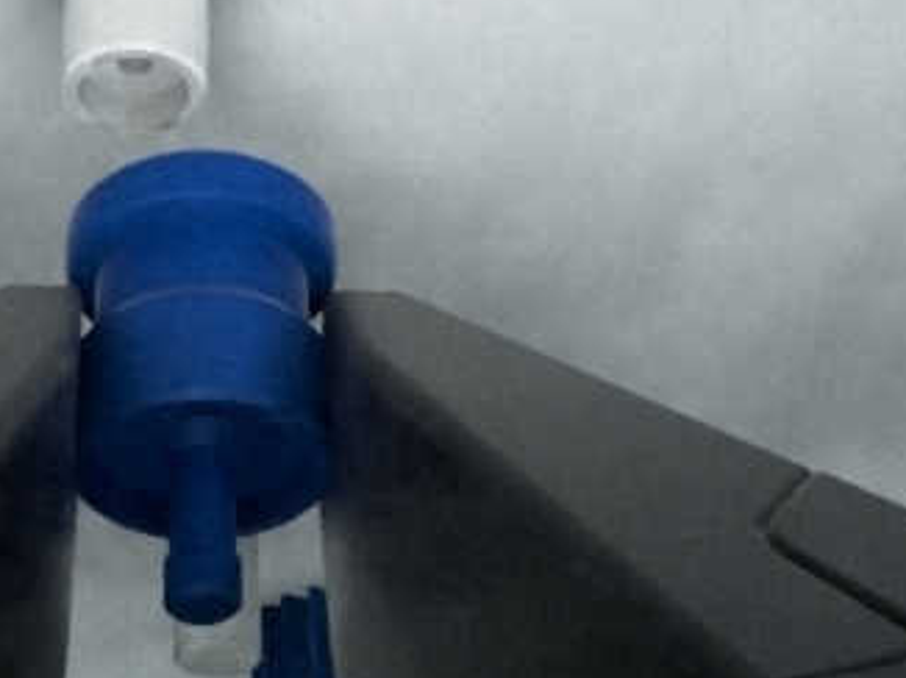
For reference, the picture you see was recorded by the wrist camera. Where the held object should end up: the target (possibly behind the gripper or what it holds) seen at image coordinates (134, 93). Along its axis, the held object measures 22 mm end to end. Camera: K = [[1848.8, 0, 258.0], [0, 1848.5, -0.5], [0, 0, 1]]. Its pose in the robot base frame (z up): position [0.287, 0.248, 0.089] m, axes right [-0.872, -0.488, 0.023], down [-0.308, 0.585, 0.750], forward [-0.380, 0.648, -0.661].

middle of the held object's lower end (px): (201,233)
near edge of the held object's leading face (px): (204,143)
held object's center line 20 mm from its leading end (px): (202,568)
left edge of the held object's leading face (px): (67,232)
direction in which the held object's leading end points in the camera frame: [-0.02, -0.69, 0.72]
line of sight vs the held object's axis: 51 deg
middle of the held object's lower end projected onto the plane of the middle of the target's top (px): (201,120)
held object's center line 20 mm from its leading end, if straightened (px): (202,585)

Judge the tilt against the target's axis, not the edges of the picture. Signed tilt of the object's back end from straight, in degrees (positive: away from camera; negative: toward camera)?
-5°

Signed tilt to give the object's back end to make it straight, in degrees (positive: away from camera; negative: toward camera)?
+5°

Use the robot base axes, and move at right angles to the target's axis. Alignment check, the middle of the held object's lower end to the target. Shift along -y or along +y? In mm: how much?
0 mm

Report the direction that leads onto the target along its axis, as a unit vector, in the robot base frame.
[0.00, 0.00, -1.00]

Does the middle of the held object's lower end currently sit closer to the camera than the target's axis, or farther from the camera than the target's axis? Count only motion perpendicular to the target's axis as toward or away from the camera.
farther

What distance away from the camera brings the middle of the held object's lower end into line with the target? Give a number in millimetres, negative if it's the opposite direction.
-2

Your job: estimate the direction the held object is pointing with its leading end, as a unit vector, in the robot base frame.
[-0.04, 0.08, -1.00]
